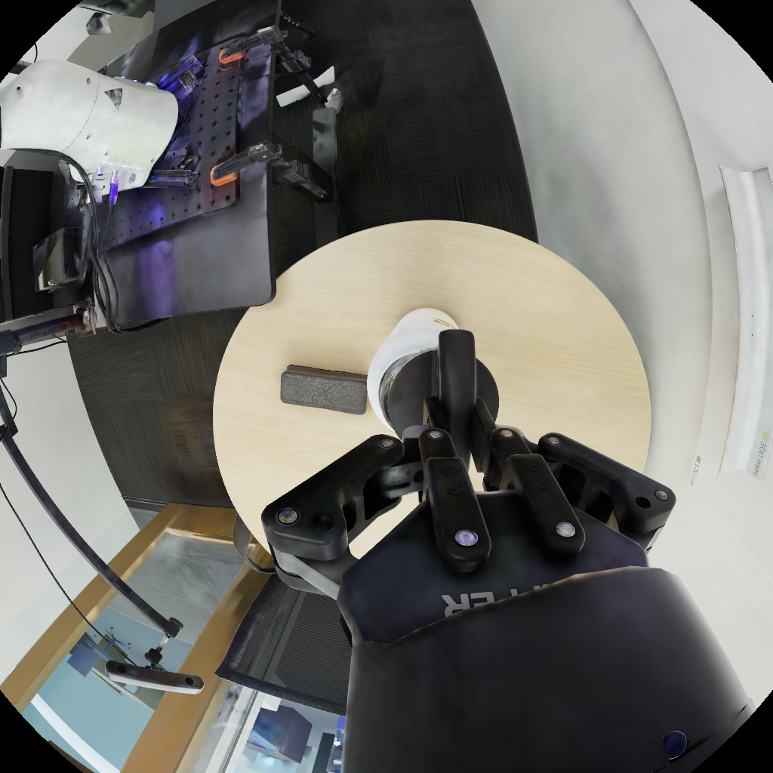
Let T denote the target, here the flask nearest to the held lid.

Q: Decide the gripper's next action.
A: Swing the held lid's tail end 5° to the left and 7° away from the viewer, pivoting on its leading end. Shift the held lid 11.9 mm to the left and 5.9 mm away from the viewer. Then guide it straight on.
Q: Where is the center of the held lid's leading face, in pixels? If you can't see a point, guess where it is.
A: [440, 398]
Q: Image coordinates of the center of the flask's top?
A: [422, 403]
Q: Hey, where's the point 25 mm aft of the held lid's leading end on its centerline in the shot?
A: [445, 408]
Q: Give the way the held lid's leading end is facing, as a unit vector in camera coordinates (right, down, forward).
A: [0.03, -0.19, 0.98]
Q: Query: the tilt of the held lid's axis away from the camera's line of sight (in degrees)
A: 15
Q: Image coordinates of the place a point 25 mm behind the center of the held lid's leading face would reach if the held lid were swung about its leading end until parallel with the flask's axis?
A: [441, 413]
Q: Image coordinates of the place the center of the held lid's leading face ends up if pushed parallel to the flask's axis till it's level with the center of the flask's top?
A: [440, 395]
